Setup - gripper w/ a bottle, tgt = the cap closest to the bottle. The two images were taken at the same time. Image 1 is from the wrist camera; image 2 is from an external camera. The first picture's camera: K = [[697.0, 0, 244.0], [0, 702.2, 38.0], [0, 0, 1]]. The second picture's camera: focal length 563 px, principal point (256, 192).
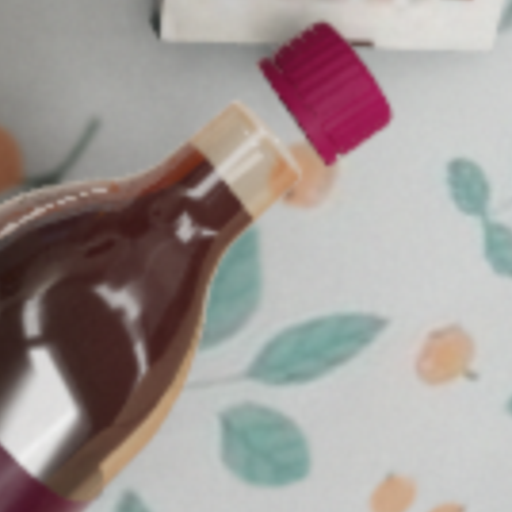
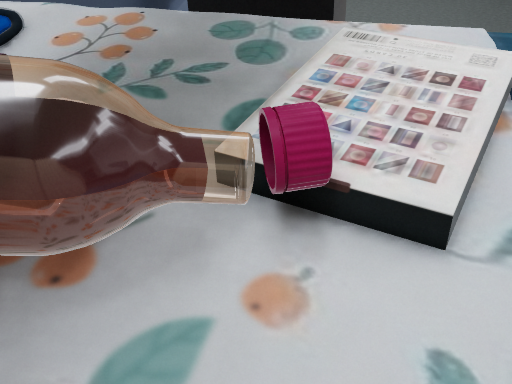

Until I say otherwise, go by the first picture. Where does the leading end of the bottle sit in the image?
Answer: (267, 138)
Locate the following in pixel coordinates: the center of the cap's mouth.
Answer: (292, 114)
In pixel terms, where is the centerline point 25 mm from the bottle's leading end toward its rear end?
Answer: (192, 208)
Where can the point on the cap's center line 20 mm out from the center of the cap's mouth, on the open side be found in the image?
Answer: (225, 162)
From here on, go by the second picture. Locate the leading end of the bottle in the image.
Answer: (245, 168)
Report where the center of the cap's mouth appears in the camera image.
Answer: (267, 151)
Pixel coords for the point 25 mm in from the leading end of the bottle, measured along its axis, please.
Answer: (174, 164)
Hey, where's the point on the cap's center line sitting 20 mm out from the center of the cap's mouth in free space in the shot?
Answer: (211, 160)
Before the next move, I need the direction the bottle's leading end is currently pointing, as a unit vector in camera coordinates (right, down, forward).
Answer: [0.96, 0.04, 0.27]
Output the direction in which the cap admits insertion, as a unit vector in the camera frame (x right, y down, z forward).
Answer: [0.98, -0.16, 0.12]
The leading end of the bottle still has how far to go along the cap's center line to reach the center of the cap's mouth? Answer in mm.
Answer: 8.6 mm
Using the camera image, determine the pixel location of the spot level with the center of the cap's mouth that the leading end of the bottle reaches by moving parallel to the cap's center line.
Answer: (270, 164)
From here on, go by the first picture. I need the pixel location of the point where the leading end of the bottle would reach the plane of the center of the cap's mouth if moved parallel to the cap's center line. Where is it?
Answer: (295, 118)
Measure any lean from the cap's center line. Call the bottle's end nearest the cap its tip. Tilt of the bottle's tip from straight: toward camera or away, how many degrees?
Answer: Away, 13°
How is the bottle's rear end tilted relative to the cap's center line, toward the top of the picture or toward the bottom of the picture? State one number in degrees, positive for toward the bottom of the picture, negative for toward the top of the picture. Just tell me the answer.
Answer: 7
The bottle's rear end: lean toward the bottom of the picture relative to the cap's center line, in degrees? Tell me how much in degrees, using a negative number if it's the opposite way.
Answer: 7
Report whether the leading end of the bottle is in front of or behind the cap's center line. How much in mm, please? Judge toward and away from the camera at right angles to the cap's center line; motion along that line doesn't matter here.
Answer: 4.6 mm behind
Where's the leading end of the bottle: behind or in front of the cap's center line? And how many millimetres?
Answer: 4.6 mm behind
